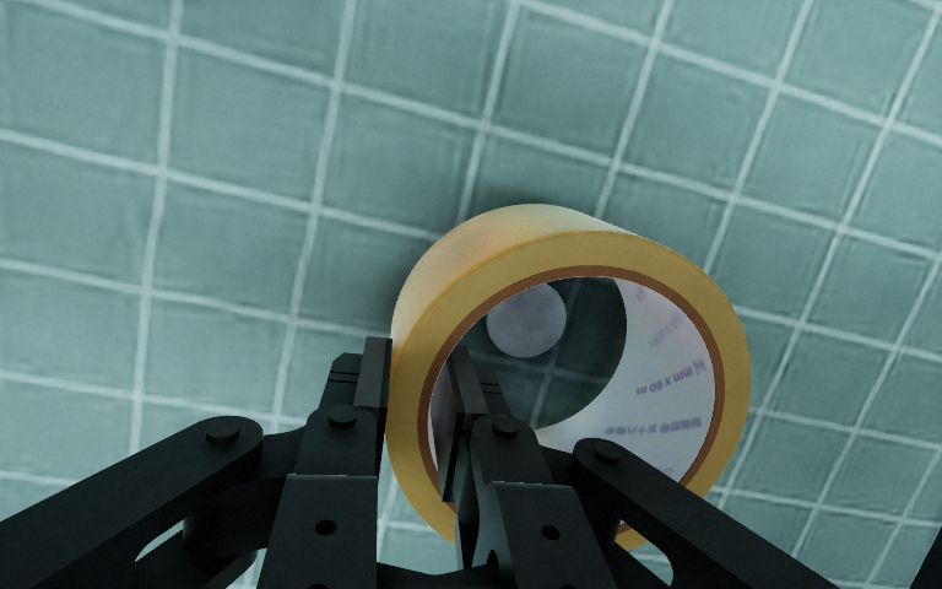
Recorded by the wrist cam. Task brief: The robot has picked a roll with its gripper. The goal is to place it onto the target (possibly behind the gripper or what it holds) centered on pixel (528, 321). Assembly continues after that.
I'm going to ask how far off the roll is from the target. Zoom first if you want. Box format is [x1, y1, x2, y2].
[340, 159, 770, 589]
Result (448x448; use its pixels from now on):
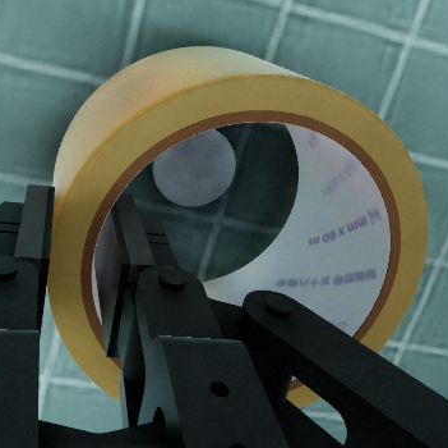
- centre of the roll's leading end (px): (194,187)
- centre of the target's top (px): (196,169)
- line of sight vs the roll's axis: 26 deg
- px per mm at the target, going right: 2.9
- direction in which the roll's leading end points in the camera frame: [-0.12, -0.29, 0.95]
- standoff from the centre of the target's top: 0.4 mm
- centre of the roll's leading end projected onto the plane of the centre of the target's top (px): (193,186)
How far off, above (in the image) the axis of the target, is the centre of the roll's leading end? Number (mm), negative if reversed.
-6.1
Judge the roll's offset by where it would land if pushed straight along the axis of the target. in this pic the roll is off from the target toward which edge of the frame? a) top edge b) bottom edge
b
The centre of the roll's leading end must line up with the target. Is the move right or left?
right
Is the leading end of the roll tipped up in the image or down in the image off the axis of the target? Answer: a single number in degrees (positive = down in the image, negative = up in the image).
0
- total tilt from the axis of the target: 1 deg
